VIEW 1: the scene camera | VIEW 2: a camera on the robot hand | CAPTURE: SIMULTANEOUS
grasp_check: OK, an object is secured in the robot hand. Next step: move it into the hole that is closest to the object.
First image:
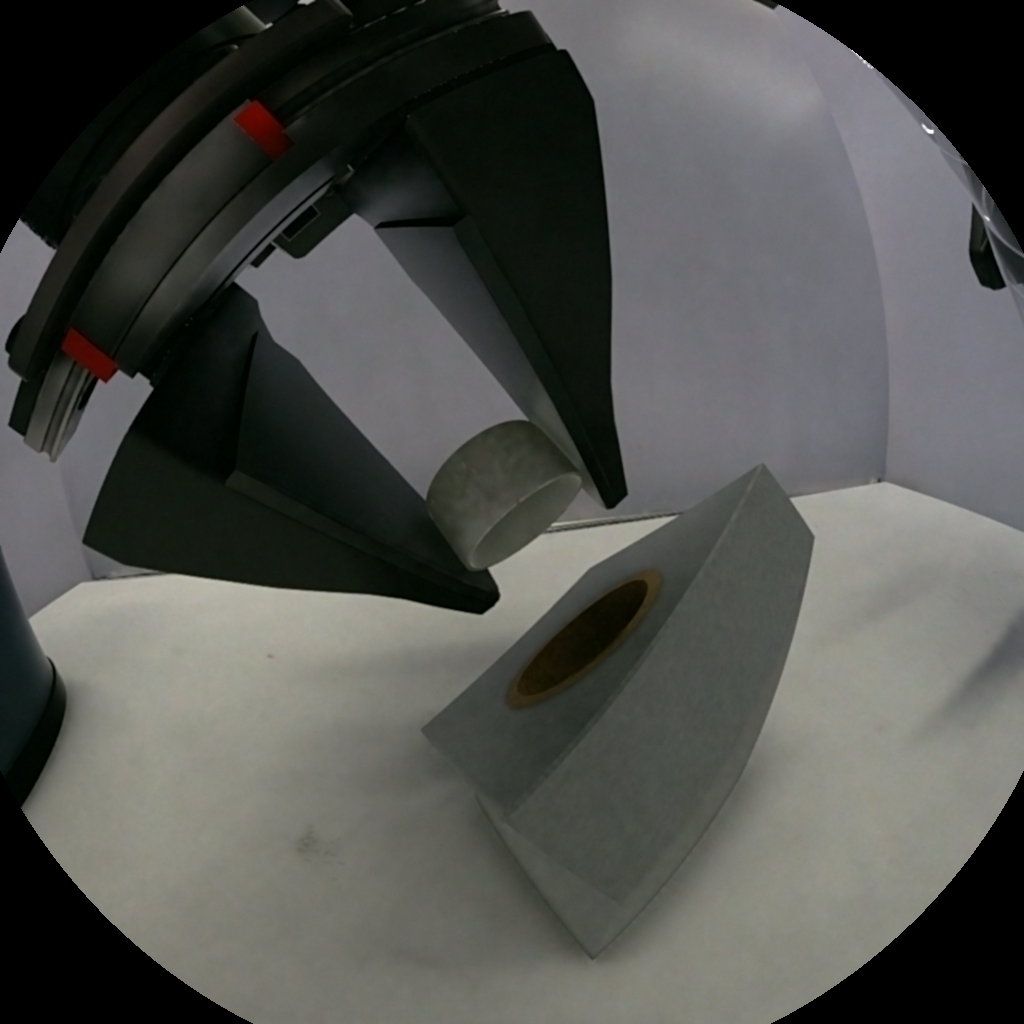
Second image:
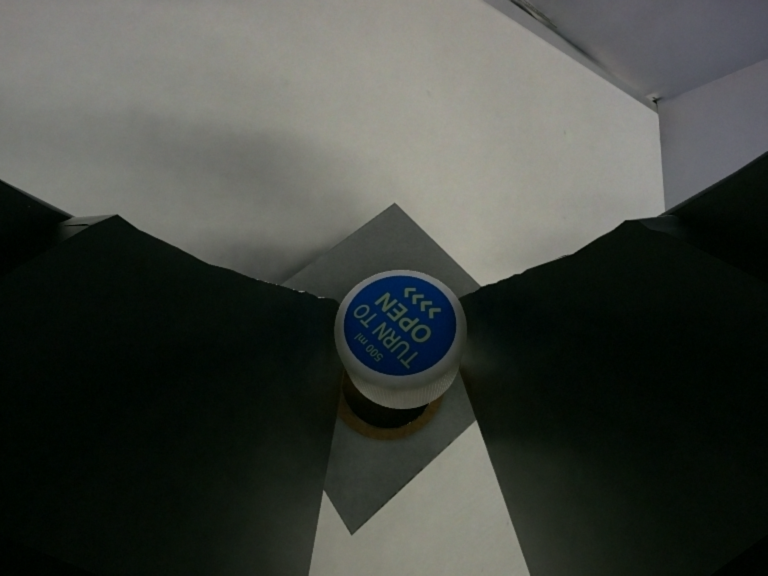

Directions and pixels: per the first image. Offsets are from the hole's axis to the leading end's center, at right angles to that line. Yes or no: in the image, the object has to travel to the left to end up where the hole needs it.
Yes
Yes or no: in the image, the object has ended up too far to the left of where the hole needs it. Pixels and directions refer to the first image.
No
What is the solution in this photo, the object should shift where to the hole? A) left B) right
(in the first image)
A
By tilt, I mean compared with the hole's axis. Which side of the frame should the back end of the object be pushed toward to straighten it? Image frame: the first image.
Left
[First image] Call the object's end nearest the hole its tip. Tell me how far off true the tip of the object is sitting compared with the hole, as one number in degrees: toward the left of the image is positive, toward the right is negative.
2°
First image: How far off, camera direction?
2.5 mm too far from the camera.
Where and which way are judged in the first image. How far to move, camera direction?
2.5 mm toward the camera.
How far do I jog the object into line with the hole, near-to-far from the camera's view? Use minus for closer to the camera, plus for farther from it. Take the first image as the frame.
-2.5 mm
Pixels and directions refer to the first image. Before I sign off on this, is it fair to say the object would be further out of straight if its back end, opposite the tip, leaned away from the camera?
Yes
